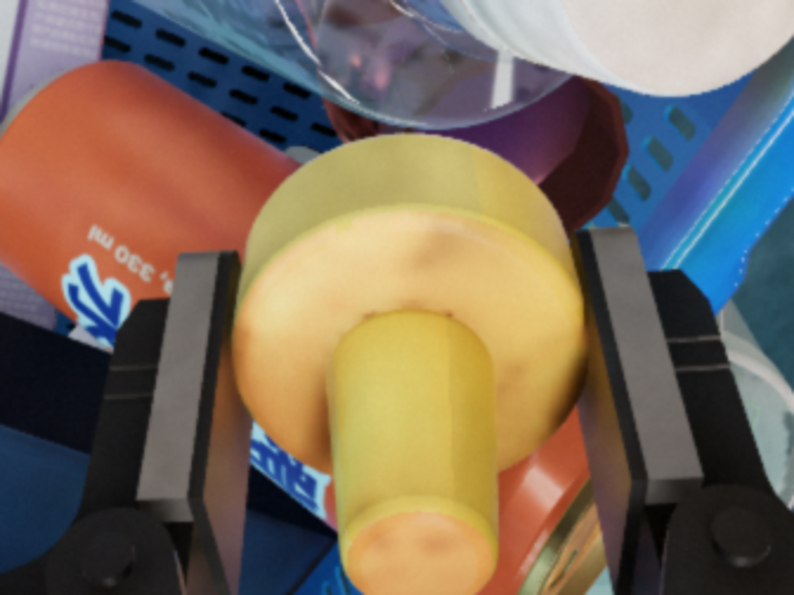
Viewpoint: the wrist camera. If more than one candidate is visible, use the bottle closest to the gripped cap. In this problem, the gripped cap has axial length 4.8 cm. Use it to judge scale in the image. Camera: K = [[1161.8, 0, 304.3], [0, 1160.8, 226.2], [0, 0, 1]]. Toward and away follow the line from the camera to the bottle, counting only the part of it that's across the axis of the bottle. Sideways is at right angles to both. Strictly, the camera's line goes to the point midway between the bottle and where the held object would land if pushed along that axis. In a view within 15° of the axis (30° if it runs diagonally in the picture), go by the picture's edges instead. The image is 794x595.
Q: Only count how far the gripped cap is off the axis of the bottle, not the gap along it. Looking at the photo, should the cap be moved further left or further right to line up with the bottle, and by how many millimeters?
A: Further right, 18.7 mm
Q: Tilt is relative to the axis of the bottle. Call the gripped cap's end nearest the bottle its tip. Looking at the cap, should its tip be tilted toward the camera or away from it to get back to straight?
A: toward
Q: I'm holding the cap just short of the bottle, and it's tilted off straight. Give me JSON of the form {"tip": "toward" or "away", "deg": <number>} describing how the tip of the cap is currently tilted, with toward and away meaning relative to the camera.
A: {"tip": "away", "deg": 3.0}
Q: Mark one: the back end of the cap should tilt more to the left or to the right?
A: right
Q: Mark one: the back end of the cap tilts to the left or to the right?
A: left
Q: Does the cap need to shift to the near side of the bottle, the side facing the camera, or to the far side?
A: far
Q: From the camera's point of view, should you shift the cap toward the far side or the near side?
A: The far side
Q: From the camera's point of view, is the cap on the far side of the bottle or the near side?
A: The near side
